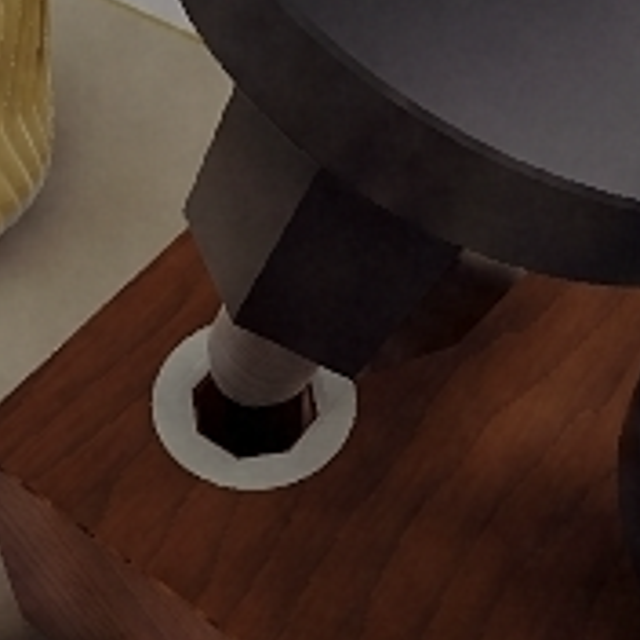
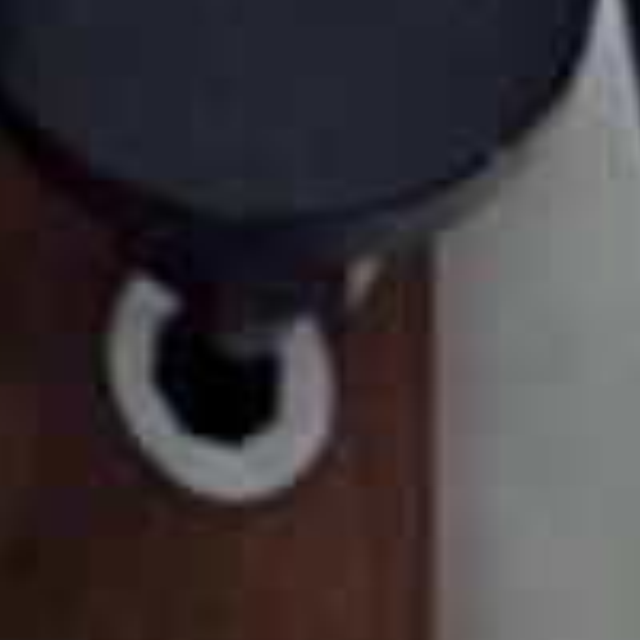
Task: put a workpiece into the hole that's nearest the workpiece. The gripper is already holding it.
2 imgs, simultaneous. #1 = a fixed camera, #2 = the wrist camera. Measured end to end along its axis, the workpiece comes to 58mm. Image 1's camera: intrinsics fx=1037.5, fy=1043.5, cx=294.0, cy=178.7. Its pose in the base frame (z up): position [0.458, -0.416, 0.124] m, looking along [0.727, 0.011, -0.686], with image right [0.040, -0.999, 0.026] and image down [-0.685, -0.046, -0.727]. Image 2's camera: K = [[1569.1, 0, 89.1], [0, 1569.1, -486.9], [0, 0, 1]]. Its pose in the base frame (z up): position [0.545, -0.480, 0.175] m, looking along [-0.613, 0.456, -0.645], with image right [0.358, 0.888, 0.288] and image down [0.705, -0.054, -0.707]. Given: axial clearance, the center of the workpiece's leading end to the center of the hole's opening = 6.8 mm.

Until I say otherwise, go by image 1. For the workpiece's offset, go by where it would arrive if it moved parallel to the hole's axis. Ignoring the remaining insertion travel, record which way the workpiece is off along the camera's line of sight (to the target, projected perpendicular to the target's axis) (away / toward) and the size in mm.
Toward, 2 mm

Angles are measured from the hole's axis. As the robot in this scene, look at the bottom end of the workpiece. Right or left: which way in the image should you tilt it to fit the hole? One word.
right

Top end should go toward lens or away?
away

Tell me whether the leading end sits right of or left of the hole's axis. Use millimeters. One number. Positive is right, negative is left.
0
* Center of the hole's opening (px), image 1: (254, 397)
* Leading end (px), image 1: (249, 369)
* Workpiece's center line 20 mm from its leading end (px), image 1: (319, 261)
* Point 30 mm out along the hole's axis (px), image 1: (254, 172)
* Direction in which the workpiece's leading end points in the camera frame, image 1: [-0.31, 0.56, 0.77]
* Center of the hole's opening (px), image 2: (221, 365)
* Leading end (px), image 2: (244, 313)
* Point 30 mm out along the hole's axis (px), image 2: (360, 220)
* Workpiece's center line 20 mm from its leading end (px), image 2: (249, 198)
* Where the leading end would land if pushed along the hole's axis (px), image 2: (216, 342)
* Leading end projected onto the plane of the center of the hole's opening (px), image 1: (249, 412)
